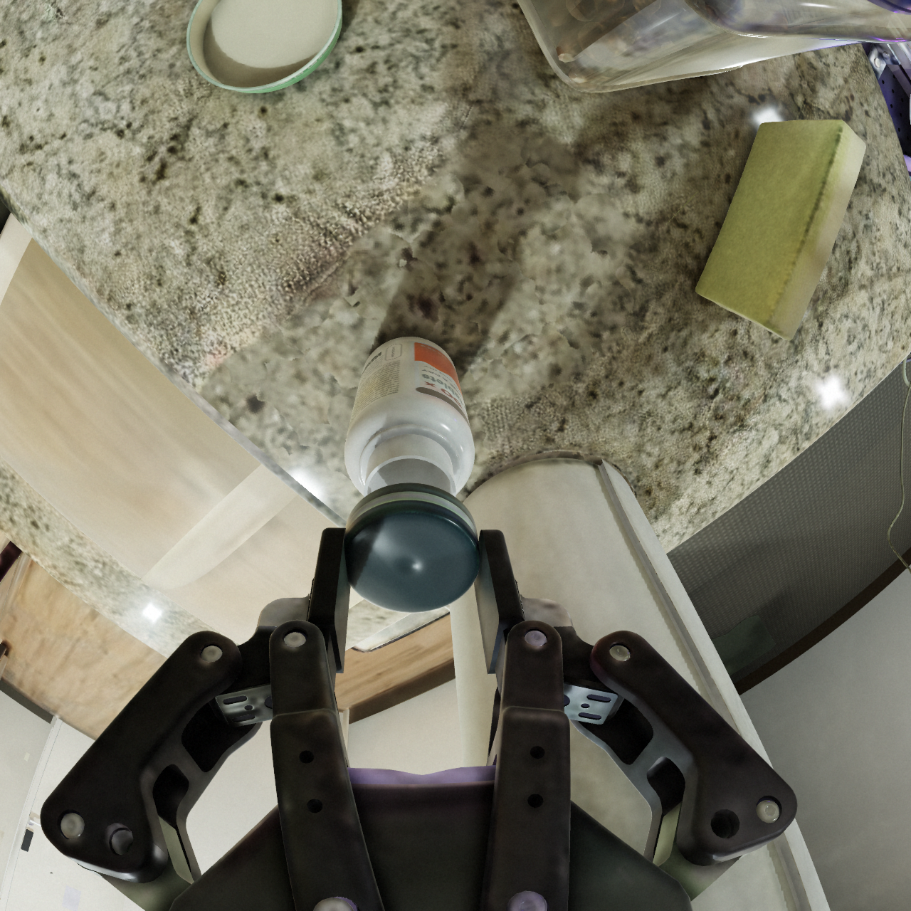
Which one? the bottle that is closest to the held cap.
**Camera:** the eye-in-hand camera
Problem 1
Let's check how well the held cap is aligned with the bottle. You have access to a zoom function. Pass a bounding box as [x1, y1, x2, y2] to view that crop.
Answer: [320, 420, 540, 640]
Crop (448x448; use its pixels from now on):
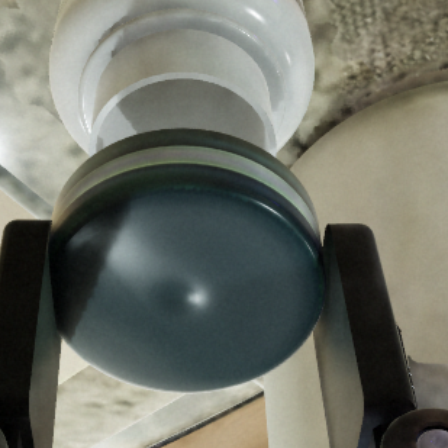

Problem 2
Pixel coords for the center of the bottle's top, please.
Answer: (182,152)

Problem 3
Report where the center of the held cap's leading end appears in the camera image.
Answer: (184,241)

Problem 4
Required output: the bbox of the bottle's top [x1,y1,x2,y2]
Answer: [88, 71, 277, 224]

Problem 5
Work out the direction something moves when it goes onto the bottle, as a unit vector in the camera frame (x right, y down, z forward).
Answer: [-0.09, -0.52, 0.85]

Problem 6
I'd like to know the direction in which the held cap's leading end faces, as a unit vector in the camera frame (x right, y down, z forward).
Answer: [-0.06, -0.46, 0.88]

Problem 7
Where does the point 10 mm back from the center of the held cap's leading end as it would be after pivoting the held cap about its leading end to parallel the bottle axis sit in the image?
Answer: (185,287)

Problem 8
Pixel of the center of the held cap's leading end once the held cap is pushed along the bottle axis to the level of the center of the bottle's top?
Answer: (183,153)

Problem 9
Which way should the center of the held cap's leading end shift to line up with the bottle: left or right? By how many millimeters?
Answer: 0 mm

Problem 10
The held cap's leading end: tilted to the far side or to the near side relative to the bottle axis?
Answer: far side

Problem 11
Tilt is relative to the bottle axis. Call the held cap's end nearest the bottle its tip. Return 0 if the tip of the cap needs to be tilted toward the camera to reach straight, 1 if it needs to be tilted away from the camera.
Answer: 0

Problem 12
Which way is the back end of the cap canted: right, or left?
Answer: It's canted left.

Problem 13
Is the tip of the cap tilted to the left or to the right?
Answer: The tip is tilted to the right.
